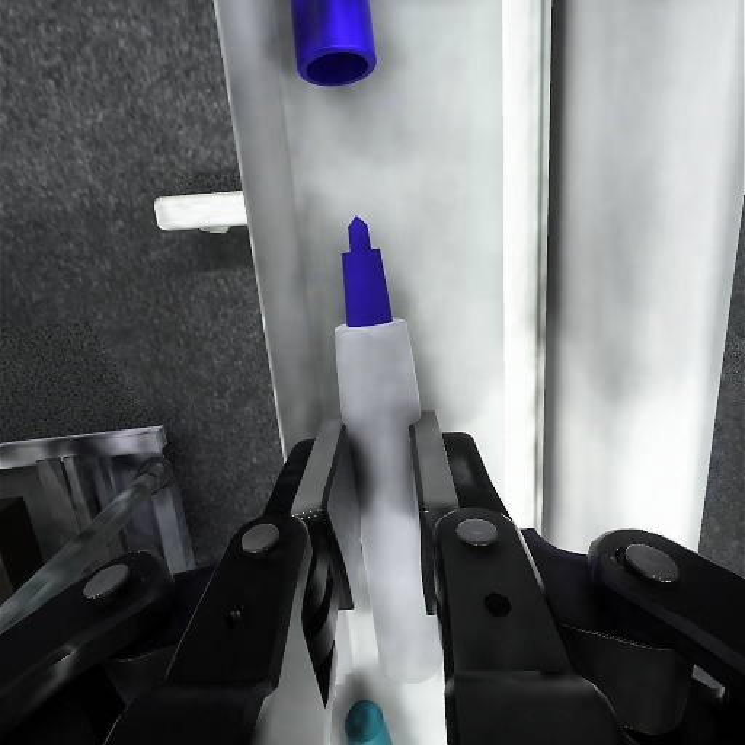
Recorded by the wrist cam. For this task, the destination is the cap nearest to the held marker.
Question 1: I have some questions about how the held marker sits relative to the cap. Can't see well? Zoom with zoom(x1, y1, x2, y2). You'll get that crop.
zoom(110, 0, 520, 410)
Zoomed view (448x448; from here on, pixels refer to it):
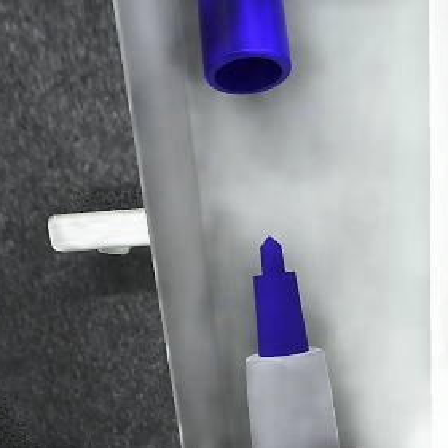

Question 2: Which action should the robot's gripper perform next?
Move the held marker 1.9 mm away from the viewer. Then slide it straight in.

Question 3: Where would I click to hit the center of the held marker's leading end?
[269, 235]

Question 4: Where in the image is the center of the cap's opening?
[248, 75]

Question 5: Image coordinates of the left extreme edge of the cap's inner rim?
[214, 79]

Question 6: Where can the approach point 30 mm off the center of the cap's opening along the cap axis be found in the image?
[269, 255]

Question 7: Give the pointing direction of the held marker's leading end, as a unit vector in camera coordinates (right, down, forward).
[-0.12, -0.96, -0.24]

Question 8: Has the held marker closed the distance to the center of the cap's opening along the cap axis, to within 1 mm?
no

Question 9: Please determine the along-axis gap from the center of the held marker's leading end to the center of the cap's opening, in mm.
26.6 mm

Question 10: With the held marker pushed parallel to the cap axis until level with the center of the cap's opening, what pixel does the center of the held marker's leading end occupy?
[249, 69]

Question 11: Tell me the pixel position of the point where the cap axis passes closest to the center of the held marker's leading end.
[267, 236]

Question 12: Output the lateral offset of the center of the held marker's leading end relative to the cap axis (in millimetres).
1.9 mm
